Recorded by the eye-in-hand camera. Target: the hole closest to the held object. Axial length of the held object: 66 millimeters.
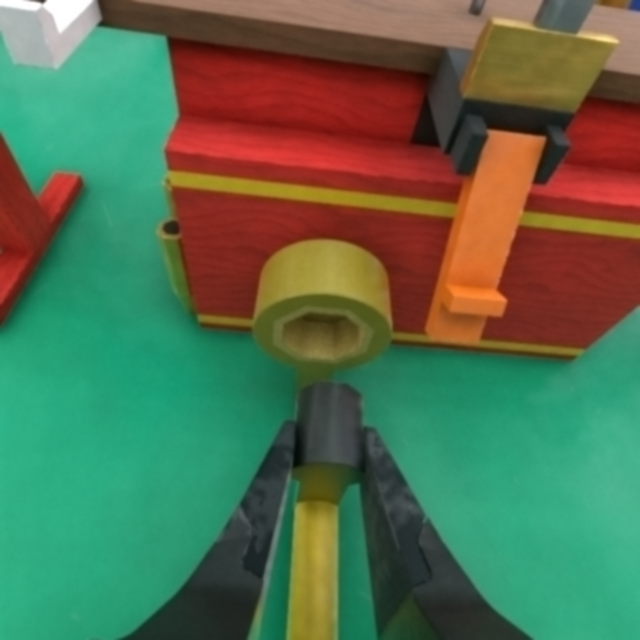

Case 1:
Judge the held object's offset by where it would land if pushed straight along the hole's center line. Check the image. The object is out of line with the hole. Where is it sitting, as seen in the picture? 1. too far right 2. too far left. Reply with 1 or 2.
1
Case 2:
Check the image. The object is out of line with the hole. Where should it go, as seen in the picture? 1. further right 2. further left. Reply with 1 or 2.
2
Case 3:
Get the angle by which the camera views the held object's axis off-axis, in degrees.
61°
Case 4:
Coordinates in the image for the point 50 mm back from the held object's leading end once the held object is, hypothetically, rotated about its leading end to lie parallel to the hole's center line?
(324, 564)
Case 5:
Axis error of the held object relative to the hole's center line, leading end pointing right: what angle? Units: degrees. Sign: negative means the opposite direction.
0
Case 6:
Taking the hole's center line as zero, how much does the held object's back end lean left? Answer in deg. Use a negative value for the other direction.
0
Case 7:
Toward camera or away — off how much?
14.4 mm away from the camera.
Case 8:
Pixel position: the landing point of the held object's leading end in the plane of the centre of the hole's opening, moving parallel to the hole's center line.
(329, 359)
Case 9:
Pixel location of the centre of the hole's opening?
(322, 337)
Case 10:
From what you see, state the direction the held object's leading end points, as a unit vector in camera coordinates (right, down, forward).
[0.03, -0.77, 0.64]
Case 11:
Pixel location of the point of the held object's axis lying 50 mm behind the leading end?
(325, 562)
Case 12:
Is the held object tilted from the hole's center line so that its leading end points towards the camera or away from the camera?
away
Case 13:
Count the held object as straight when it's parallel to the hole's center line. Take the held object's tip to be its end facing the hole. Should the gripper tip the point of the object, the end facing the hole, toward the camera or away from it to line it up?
Toward the camera
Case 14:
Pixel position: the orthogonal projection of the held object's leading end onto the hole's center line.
(320, 377)
